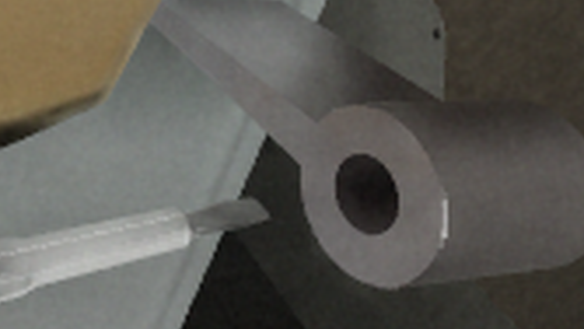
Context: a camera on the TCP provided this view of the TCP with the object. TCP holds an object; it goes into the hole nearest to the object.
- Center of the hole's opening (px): [365, 194]
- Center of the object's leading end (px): [260, 207]
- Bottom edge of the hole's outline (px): [374, 235]
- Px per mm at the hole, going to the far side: 5.1
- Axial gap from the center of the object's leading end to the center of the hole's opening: 13.0 mm
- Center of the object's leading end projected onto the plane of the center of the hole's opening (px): [324, 202]
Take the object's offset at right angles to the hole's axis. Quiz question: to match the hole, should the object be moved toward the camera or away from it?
Toward it
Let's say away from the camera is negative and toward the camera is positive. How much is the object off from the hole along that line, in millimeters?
-8.8 mm
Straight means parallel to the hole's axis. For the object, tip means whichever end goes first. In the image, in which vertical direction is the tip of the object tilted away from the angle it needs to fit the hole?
Up
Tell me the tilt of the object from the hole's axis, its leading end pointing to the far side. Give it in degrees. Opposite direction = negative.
2
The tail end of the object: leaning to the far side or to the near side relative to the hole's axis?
Near side
